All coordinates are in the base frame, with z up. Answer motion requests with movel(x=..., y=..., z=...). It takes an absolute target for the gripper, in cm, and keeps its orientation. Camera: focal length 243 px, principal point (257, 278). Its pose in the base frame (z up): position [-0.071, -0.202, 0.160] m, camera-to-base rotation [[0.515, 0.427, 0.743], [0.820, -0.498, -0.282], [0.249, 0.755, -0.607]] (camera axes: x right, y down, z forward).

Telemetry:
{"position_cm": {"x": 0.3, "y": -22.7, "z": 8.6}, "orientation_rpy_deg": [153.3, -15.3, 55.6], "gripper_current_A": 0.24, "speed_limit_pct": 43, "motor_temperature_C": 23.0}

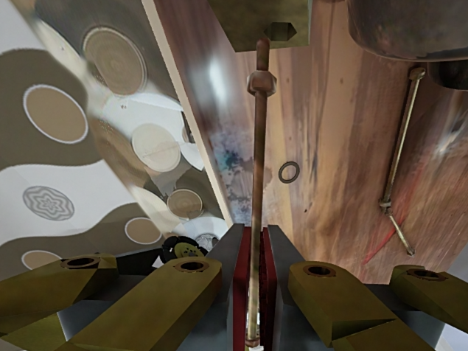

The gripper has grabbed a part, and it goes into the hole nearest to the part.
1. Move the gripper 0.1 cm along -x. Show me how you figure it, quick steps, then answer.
Now at {"x": 0.3, "y": -22.7, "z": 8.6}
Move by {"x": -0.1, "y": 0.0, "z": 0.0}
x: 0.3 - 0.1 = 0.2
y: -22.7 + 0.0 = -22.7
z: 8.6 + 0.0 = 8.6
Answer: movel(x=0.2, y=-22.7, z=8.6)
